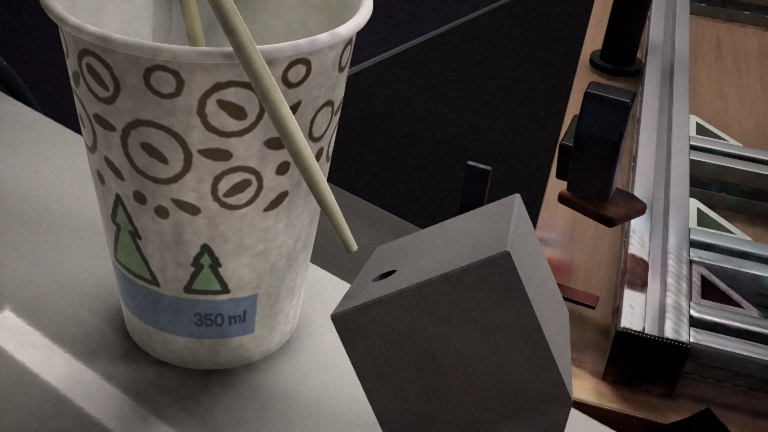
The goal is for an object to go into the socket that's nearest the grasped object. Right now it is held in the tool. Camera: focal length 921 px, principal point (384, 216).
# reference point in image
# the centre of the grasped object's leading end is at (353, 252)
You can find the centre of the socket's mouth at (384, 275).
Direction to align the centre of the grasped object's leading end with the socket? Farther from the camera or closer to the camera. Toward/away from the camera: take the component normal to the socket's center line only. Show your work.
Leading end at (353, 252), socket at (384, 275)
Gap along the axis ≈ 8.6 mm
Pushed straight in, it lands at (368, 285)
Its miss has a component of 2.0 px closer to the camera
Scale that way ≈ 0.89 px/mm
Offset = 2.0 / 0.89 = 2.2 mm
So: farther
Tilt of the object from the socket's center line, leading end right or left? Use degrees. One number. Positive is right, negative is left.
4
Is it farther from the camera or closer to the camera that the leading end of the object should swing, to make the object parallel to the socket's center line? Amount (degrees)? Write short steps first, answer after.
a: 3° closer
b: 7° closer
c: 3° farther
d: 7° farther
If it were straight, the object would be seen about 80° from end-on
It's seen about 87° from end-on
Its back end leans 87 - 80 = 7° farther from the camera, so its leading end points closer to the camera
So: d
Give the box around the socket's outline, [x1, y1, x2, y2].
[371, 269, 396, 282]
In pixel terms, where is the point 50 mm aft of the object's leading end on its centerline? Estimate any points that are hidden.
(252, 59)
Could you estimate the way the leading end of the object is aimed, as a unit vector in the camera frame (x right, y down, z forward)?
[0.46, 0.89, 0.03]
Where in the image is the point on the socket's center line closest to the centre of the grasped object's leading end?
(369, 243)
